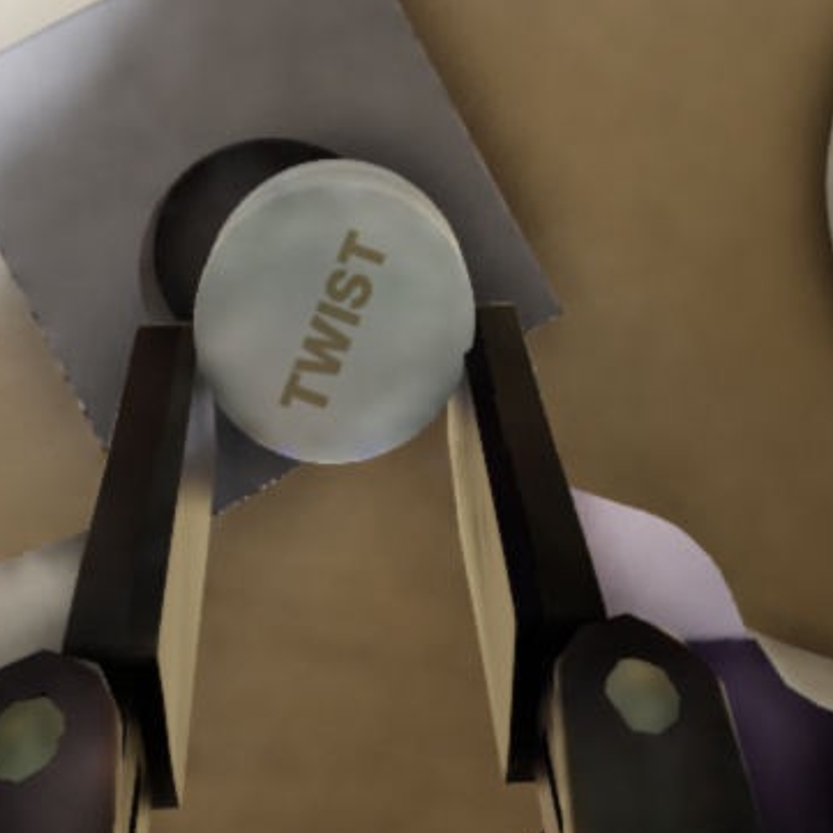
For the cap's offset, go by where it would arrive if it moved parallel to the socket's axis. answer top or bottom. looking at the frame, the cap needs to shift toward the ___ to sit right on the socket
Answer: top
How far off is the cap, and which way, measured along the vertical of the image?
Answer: 2 mm toward the bottom
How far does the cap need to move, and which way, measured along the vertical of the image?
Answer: 2 mm toward the top
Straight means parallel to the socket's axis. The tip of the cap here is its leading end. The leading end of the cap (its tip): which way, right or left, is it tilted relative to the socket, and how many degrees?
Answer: Right, 3°
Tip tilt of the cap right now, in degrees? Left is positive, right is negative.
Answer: -3°
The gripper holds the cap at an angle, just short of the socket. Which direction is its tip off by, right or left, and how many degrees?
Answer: Right, 3 degrees
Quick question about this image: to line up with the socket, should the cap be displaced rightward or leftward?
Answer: It should be displaced leftward.
